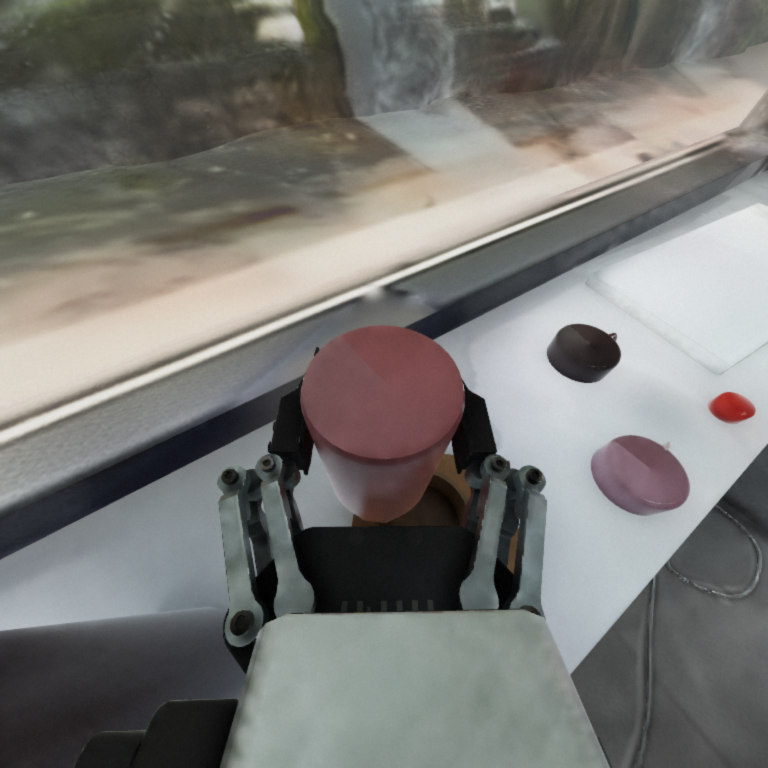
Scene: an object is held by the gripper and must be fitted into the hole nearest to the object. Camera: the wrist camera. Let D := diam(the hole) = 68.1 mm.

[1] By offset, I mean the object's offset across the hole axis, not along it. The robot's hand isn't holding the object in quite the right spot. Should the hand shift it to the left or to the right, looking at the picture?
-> It should shift it to the right.

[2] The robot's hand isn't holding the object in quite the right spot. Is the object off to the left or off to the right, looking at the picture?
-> It's off to the left.

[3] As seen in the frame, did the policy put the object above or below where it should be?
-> Above

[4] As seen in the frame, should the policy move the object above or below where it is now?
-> Below

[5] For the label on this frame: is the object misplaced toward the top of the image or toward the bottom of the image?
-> Top
